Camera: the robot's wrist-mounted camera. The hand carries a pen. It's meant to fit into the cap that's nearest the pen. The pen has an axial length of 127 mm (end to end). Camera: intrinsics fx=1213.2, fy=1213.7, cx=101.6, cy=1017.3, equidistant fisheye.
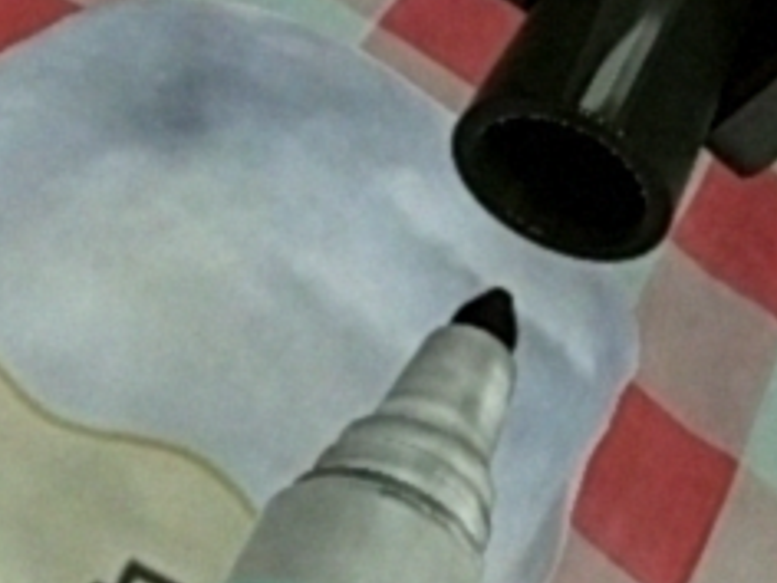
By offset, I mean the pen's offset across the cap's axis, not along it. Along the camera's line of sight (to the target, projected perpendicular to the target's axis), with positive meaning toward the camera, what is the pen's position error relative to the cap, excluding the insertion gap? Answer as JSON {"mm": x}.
{"mm": -9.9}
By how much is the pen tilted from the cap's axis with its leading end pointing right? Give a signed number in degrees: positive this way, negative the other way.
-1.2
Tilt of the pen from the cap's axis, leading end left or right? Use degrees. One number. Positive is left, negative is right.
1.2
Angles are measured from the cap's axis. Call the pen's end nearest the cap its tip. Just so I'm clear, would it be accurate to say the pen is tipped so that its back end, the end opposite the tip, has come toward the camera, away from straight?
Yes
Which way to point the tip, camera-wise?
Toward the camera.
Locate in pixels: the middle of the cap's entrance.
(558, 185)
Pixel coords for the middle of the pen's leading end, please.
(501, 294)
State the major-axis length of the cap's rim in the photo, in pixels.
187 px
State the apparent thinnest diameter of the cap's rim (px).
109 px
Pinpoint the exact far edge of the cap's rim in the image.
(534, 231)
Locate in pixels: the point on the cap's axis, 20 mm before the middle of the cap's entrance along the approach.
(452, 392)
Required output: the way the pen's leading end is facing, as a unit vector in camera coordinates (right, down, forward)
[0.45, -0.89, 0.09]
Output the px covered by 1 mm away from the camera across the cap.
8.6
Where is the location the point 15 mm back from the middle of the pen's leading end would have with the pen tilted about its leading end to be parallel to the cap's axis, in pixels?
(424, 444)
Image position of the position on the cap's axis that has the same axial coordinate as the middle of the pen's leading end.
(537, 226)
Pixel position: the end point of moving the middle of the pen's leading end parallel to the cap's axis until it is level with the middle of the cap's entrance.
(522, 254)
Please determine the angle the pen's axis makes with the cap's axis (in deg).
10.0 deg
